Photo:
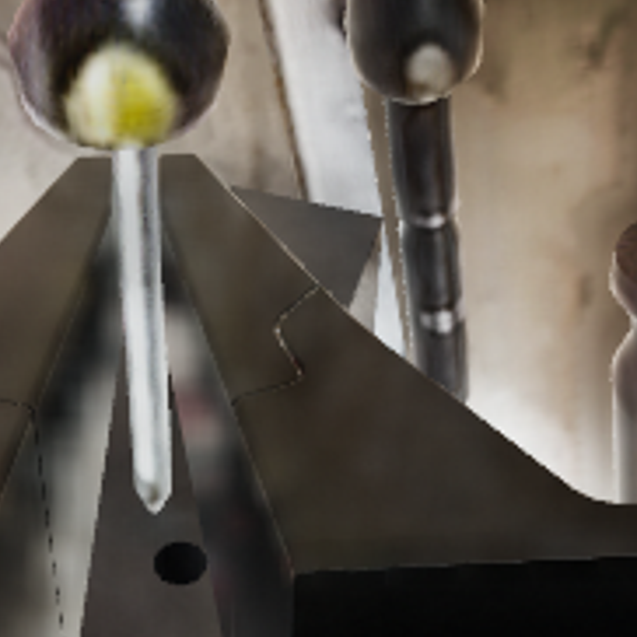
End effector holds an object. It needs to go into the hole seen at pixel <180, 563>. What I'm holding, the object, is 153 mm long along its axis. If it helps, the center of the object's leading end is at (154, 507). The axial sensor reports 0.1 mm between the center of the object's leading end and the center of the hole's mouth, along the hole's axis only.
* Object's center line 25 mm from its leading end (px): (150, 373)
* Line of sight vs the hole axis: 35°
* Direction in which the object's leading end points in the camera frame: [-0.02, 0.73, 0.69]
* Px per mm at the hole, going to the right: 8.3
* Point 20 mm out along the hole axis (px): (175, 457)
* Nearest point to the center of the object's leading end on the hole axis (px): (180, 562)
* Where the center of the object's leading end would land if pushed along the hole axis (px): (154, 507)

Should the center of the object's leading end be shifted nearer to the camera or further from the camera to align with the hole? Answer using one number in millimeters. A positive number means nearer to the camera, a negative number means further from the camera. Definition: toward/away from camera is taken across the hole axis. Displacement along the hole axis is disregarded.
8.4

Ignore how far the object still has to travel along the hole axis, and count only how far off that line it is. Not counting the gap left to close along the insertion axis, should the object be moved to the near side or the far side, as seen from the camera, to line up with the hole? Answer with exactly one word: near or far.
near

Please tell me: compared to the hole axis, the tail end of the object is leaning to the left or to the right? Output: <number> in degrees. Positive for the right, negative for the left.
1
